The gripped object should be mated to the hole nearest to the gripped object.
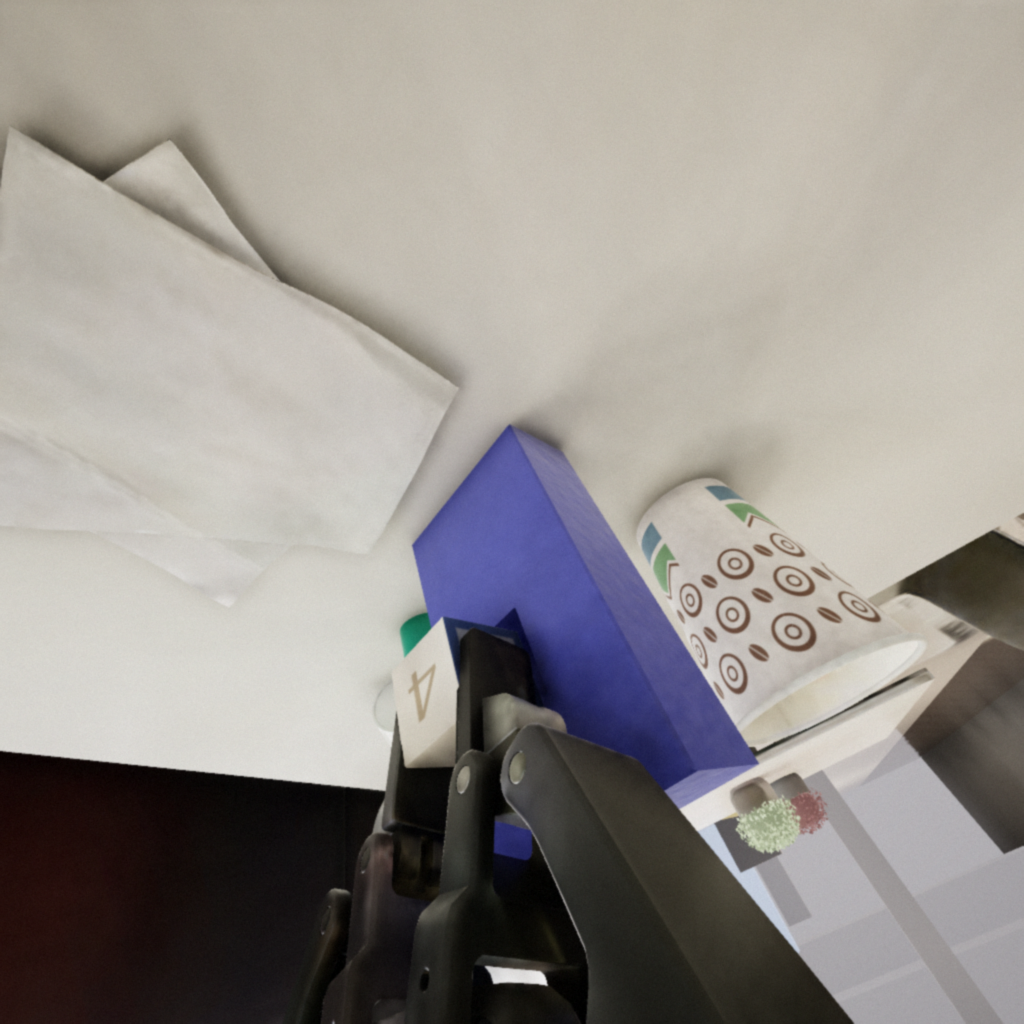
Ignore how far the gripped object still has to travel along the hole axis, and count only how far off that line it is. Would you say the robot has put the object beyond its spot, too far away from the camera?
No

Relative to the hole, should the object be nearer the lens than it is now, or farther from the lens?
Farther

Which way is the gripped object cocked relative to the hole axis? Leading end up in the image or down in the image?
down

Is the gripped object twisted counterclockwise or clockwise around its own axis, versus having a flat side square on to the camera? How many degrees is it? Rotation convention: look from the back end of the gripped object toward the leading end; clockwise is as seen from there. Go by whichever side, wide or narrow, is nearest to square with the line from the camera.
counterclockwise, 32.9°

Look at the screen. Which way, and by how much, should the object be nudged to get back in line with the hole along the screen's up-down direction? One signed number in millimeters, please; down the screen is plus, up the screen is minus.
-7 mm

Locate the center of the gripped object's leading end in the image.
(503, 697)

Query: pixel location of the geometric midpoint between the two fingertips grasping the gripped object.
(461, 675)

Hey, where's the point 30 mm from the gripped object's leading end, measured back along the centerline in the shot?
(423, 689)

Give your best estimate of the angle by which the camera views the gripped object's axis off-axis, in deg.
48.8°

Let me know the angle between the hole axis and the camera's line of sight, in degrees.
48.6°

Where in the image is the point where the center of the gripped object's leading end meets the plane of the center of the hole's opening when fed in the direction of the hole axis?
(505, 697)
